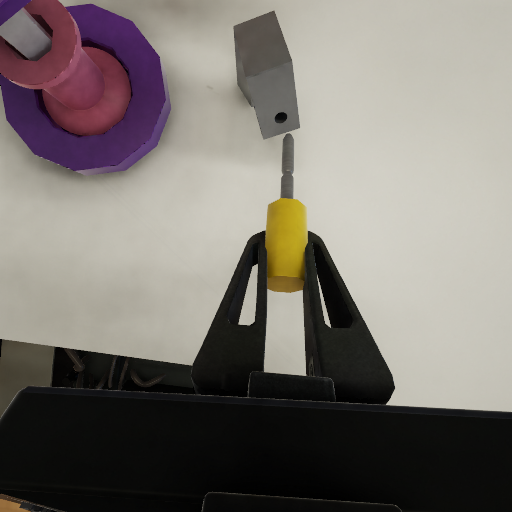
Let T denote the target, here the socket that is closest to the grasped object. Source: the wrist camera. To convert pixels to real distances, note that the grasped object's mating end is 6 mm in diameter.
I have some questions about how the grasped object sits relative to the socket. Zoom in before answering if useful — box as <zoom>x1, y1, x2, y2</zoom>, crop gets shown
<zoom>240, 110, 340, 210</zoom>
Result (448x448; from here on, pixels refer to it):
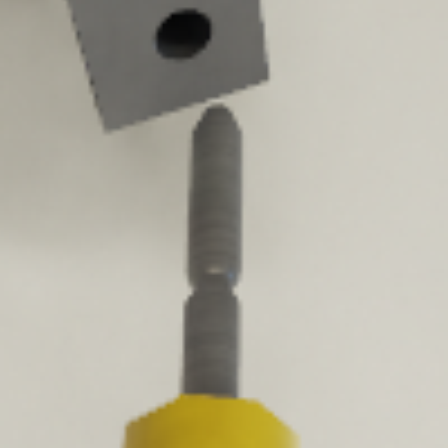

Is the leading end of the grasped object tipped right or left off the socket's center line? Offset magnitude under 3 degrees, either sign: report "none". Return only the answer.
Right

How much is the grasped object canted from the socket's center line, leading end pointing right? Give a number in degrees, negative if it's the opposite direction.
12

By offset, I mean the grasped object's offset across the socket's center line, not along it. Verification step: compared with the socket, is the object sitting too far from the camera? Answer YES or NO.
YES

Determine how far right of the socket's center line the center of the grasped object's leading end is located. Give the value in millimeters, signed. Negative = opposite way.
1

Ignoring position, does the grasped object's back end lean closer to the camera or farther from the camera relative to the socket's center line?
Closer

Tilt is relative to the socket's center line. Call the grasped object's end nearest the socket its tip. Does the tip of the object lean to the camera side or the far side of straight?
It leans to the far side, by 7°.
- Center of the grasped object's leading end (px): (217, 114)
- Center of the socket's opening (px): (183, 35)
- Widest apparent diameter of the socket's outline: 61 px
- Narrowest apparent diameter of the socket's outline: 47 px
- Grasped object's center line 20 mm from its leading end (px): (214, 242)
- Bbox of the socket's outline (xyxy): [154, 9, 212, 60]
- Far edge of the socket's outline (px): (189, 57)
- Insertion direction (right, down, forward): [-0.17, -0.90, 0.41]
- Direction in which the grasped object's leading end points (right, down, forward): [0.07, -0.89, 0.46]
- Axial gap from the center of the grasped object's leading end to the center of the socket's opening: 12 mm
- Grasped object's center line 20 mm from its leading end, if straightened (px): (256, 246)
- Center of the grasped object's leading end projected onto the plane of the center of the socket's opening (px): (197, 44)
